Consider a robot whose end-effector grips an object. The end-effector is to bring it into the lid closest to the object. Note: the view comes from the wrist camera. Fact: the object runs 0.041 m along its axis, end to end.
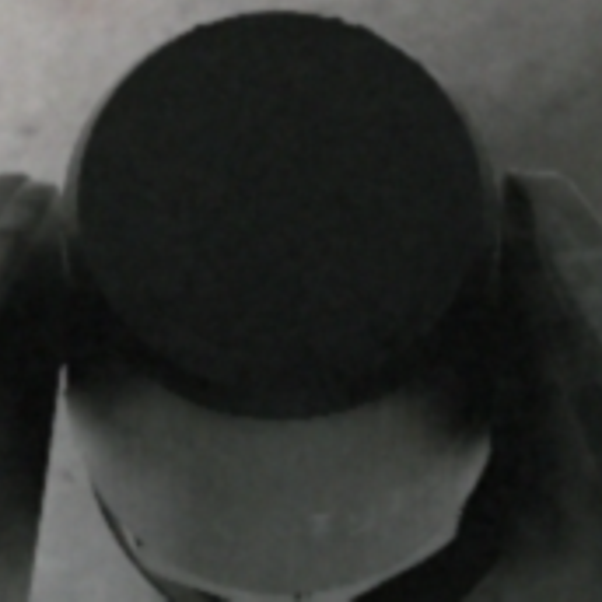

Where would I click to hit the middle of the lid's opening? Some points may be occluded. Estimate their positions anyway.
[306, 403]
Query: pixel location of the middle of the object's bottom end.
[283, 404]
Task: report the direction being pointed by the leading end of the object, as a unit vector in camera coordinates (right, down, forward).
[0.03, 0.53, 0.85]
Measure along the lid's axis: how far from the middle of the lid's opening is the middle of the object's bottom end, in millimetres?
Can't tell exactly when looking along the axis: roughly 0 to 18 mm. A look from the side would settle it.
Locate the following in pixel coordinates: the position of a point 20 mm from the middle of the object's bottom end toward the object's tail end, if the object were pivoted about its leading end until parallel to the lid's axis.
[229, 407]
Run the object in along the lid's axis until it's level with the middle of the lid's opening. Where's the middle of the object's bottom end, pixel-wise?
[298, 403]
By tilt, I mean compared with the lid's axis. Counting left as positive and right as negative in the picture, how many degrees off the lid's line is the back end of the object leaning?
-9°
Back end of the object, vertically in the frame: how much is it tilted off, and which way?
18°, up
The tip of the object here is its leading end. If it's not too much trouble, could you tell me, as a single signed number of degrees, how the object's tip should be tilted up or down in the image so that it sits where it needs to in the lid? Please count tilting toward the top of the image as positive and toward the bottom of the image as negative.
+18°
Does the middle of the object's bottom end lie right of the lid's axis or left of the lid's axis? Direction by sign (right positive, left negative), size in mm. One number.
-1
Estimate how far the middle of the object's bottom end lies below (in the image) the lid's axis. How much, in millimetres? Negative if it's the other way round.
0
